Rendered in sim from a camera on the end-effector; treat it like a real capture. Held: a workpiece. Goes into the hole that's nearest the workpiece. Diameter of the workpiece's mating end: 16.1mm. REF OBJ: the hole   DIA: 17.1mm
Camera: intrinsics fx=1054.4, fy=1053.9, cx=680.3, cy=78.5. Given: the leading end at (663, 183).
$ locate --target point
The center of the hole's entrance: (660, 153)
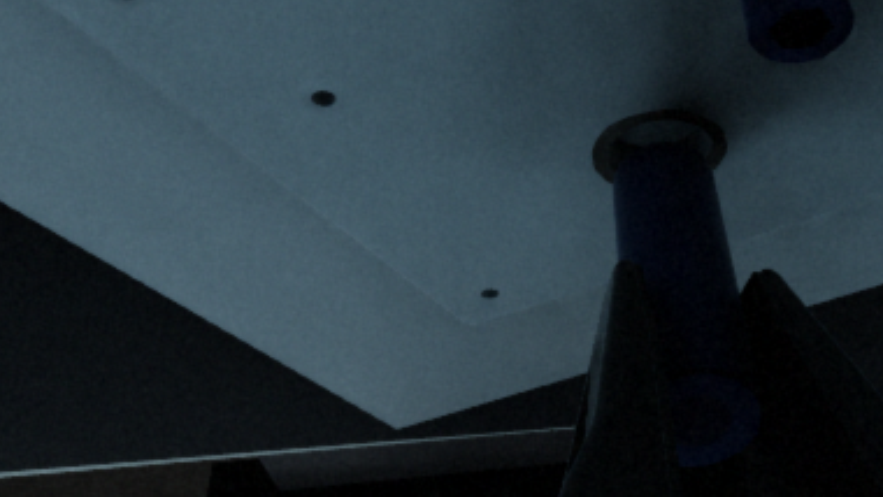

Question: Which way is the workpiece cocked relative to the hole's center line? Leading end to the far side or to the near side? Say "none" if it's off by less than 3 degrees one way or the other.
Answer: far side
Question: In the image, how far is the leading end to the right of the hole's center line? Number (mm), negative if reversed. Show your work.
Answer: Leading end at (663, 183), hole at (660, 153)
Gap along the axis ≈ 5.9 mm
Pushed straight in, it lands at (659, 153)
Its miss has a component of 1.4 px left
Scale that way ≈ 6.19 px/mm
Offset = 1.4 / 6.19 = 0.2 mm
=> -0.2
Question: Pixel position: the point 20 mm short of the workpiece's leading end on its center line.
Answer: (675, 262)
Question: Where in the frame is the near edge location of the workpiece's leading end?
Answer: (657, 140)
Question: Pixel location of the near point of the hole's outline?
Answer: (656, 120)
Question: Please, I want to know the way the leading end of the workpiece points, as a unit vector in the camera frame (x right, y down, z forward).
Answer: [-0.10, -0.48, 0.87]
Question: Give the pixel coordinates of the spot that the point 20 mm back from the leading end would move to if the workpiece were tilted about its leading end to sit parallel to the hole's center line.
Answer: (678, 294)
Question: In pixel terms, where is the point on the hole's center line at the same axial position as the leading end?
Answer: (664, 182)
